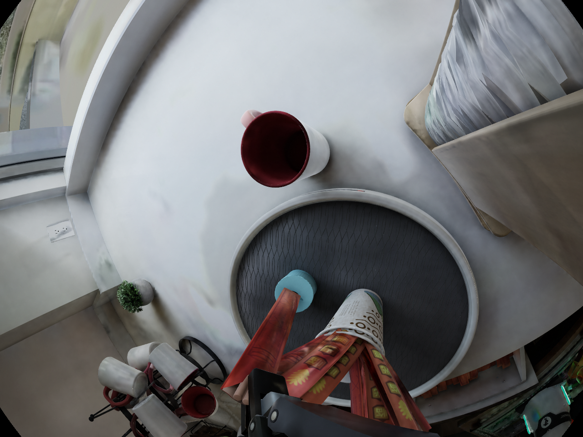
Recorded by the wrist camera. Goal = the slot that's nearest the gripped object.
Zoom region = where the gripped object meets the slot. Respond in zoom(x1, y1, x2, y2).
zoom(250, 250, 350, 350)
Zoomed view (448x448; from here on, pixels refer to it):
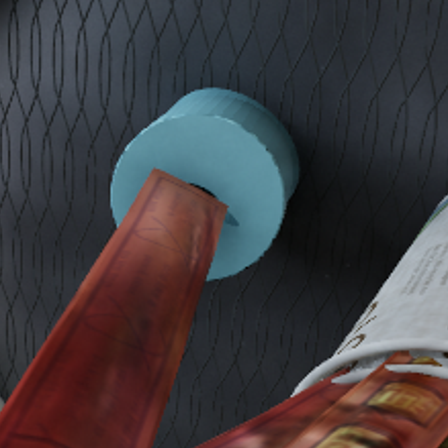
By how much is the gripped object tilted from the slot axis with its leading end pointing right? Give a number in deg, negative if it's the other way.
-1
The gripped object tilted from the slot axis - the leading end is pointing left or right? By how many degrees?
left, 1°
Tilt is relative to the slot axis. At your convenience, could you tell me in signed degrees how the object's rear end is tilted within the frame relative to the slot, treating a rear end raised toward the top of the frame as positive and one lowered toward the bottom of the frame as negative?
-5°
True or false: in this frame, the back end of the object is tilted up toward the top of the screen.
False
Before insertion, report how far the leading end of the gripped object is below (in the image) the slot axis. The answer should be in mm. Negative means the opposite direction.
-4.5
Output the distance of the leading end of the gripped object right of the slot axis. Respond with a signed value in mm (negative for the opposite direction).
-1.4
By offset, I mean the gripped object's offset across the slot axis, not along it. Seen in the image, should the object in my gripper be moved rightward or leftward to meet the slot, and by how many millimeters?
Rightward, 1.4 mm
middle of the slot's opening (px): [196, 199]
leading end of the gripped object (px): [191, 186]
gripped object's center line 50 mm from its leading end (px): [169, 237]
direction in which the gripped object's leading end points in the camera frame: [0.12, 0.03, 0.99]
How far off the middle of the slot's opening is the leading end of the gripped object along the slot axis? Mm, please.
Hard to tell when looking along the axis: probably 0 to 7 mm. A look from the side would settle it.
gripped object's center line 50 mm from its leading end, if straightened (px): [164, 222]
